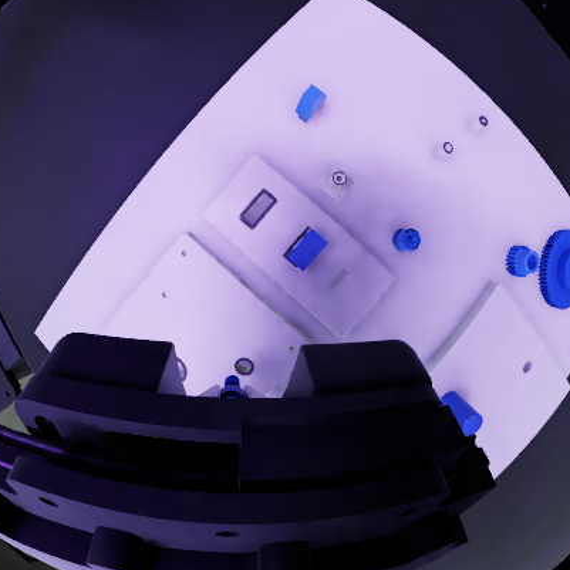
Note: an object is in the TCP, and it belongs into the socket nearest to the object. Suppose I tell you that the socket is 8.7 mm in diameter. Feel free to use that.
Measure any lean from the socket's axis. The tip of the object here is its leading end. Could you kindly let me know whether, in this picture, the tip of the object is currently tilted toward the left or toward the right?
The tip is tilted toward the left.

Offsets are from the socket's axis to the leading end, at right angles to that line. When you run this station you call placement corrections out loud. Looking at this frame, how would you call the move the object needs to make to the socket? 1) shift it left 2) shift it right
2

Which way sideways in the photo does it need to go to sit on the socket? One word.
right

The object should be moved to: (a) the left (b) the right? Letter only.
b

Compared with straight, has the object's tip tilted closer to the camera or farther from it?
Farther from the camera.
